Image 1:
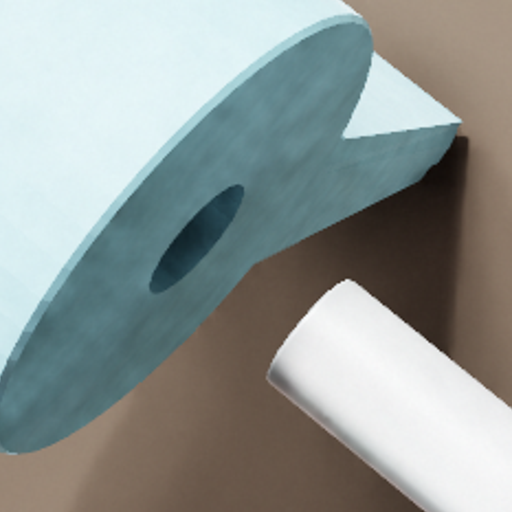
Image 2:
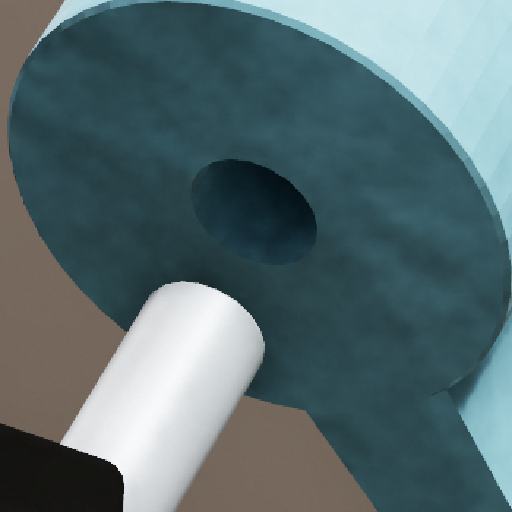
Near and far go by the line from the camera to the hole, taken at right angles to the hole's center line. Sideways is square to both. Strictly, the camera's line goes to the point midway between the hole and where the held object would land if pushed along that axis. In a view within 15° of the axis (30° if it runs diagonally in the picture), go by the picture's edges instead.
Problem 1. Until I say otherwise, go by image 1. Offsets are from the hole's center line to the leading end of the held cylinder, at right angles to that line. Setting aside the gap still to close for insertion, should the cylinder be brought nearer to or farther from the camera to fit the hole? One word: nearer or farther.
nearer

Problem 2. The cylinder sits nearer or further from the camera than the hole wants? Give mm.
Further, 3.4 mm.

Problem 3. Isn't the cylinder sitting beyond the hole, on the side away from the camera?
Yes
